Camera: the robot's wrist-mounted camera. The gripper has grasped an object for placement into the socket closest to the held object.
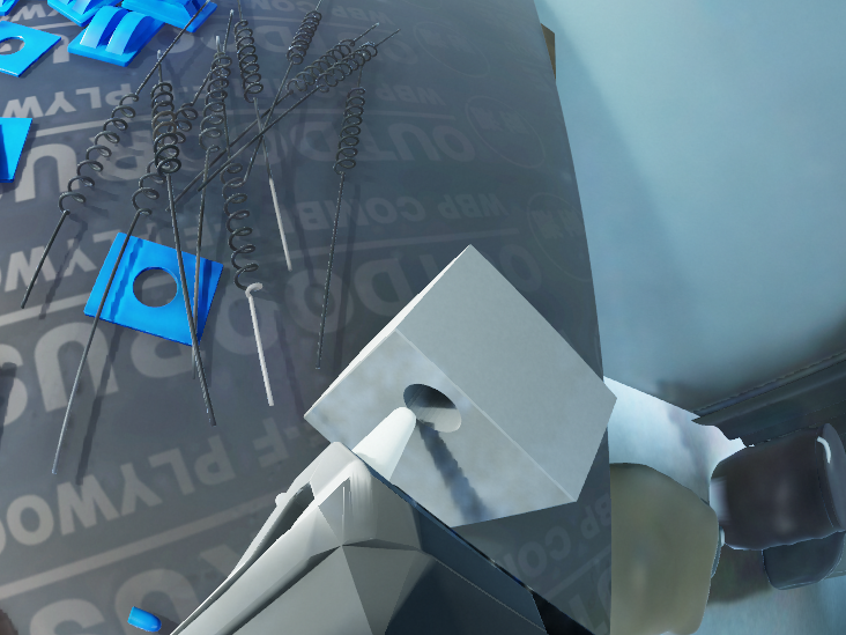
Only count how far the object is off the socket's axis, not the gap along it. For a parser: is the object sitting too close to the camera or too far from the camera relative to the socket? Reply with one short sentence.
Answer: It is too far from the camera.

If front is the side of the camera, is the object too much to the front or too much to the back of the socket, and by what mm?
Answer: Too much to the back, 3.9 mm.

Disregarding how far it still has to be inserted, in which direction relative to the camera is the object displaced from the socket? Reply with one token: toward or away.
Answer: away

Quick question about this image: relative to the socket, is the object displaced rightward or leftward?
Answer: It's displaced leftward.
